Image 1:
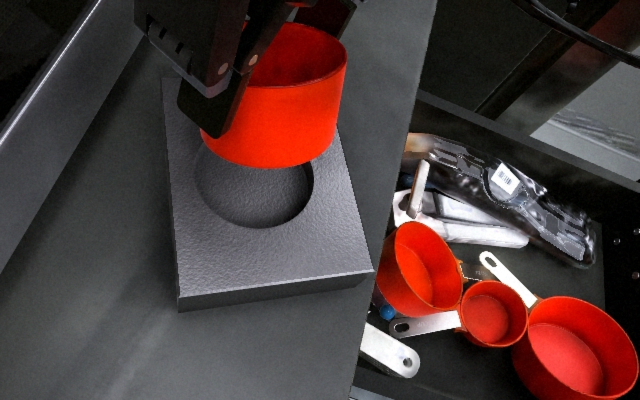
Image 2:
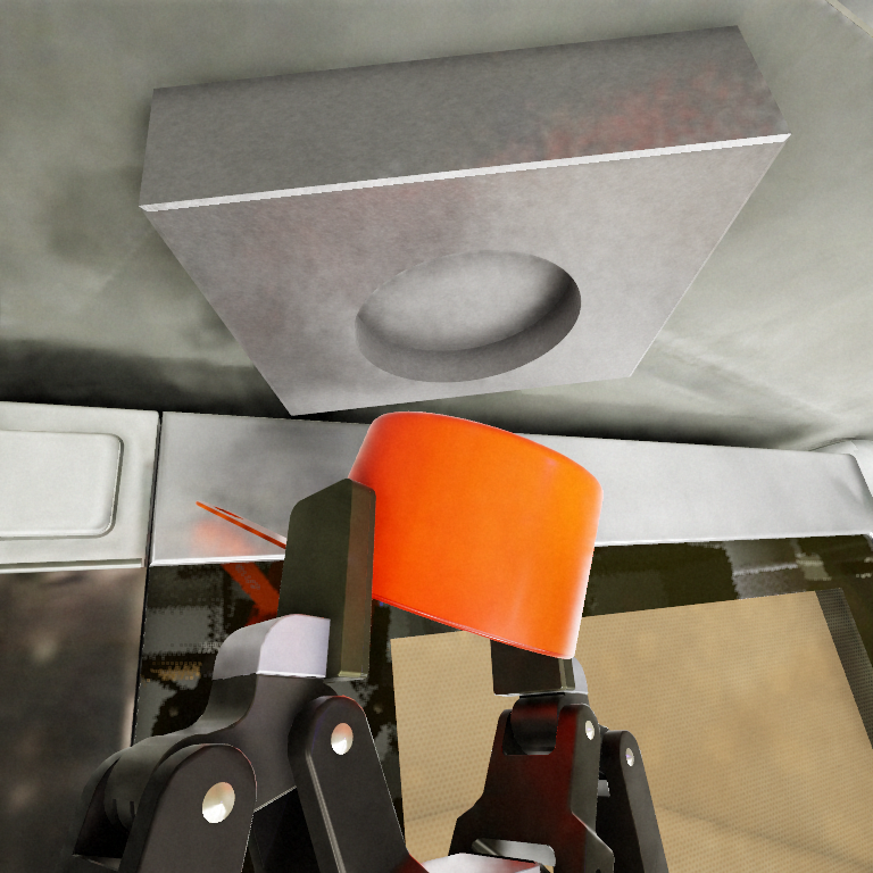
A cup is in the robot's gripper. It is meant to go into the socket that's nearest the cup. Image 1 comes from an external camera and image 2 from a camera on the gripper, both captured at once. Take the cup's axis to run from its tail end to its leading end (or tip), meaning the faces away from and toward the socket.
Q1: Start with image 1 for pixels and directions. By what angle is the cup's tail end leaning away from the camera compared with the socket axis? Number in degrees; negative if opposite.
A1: 21

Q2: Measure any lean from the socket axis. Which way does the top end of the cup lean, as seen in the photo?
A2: Left

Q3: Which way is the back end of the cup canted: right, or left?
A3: It's canted left.

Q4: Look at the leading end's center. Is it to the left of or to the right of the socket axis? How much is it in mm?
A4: 0.0 mm

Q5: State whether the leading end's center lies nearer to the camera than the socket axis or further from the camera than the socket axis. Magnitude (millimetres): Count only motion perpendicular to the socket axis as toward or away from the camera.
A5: further, 0.6 mm

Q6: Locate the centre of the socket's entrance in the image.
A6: (255, 172)

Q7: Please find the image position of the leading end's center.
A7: (268, 131)

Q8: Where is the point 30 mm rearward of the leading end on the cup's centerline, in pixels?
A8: (268, 70)

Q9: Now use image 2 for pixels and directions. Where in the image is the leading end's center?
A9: (485, 457)

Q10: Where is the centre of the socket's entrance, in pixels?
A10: (467, 329)

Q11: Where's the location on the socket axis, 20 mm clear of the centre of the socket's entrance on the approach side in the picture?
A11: (476, 391)

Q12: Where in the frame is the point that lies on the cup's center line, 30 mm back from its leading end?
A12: (449, 571)

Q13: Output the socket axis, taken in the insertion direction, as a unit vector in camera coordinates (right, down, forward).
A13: [-0.11, -0.92, 0.37]

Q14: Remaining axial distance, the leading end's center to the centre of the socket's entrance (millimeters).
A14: 39.0 mm

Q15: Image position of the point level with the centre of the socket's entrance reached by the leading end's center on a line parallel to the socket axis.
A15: (465, 329)

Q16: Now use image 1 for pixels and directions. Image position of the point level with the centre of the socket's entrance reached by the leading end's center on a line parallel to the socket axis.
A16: (256, 171)
